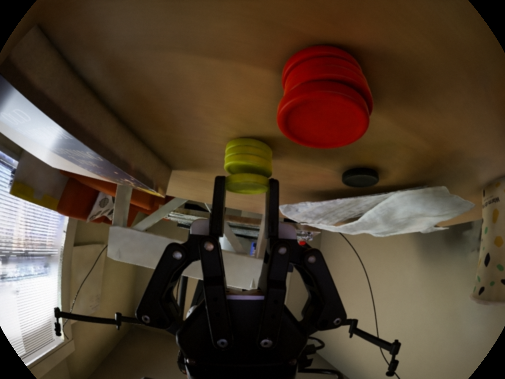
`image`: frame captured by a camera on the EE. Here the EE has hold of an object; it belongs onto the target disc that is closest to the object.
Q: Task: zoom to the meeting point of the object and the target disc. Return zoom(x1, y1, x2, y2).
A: zoom(200, 140, 300, 240)
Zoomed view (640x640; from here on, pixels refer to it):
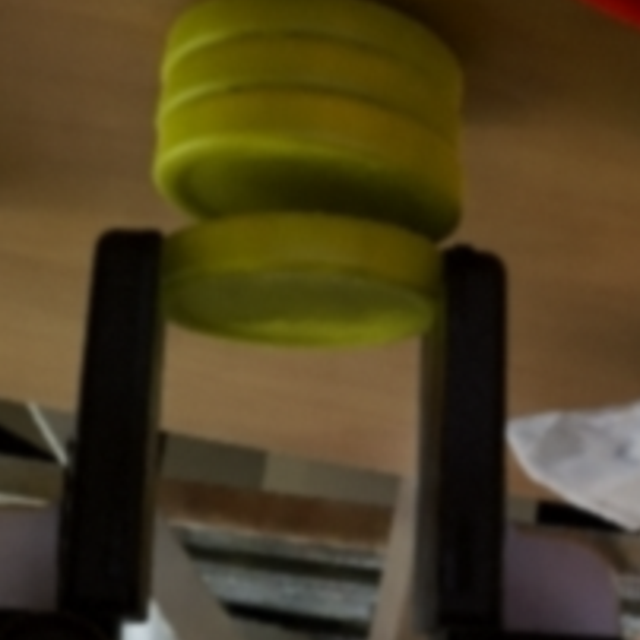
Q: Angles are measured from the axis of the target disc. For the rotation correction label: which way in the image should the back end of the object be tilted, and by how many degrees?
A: Left, 7°
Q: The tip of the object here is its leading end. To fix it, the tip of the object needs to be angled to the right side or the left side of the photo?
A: It needs to be angled to the right side.
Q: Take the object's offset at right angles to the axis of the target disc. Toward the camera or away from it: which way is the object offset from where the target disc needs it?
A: Away
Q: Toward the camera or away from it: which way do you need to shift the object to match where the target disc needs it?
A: Toward
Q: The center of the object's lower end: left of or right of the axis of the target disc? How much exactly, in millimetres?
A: 0.4 mm right
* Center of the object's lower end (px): (300, 261)
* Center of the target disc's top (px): (305, 207)
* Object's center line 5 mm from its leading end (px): (299, 307)
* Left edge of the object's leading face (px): (149, 254)
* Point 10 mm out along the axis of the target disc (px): (290, 300)
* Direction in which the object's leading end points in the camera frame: [0.03, -0.96, 0.27]
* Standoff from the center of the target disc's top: 3.9 mm
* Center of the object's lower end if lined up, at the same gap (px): (299, 243)
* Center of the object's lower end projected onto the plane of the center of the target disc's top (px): (306, 226)
